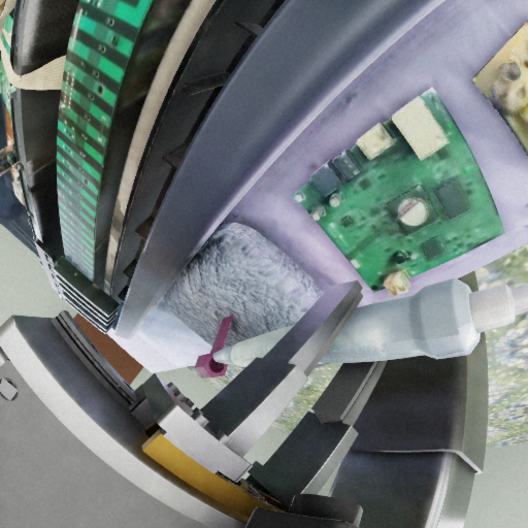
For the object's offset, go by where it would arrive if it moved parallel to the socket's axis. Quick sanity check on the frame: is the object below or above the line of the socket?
Above

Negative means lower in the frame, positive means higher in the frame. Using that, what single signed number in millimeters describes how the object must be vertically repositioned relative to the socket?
-5.8 mm

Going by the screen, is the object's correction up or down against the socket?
The correction is down on the screen.

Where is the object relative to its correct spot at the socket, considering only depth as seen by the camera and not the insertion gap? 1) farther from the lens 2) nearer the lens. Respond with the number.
1

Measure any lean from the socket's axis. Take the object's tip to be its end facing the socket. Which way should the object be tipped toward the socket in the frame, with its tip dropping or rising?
dropping

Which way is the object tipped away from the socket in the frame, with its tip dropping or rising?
rising
